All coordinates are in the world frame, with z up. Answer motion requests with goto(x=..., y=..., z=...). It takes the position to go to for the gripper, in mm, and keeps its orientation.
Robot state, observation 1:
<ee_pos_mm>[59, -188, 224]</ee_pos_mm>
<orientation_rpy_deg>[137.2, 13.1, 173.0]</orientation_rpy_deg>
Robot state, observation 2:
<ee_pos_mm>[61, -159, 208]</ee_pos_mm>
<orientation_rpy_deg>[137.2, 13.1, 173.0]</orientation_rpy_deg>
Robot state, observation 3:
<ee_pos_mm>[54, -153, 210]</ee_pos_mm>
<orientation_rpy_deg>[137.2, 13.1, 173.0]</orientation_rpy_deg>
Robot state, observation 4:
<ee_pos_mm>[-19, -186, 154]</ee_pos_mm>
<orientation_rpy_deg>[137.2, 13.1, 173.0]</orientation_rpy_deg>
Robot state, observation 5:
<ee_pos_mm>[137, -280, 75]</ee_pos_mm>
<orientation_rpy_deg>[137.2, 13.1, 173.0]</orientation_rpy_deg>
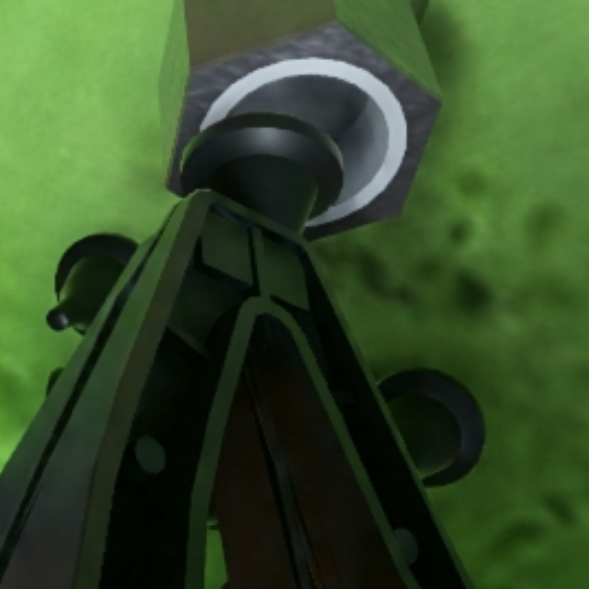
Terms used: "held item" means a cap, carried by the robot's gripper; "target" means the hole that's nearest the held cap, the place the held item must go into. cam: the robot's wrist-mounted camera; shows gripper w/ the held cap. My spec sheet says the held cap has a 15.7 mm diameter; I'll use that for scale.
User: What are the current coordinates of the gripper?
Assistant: [137, -280, 75]
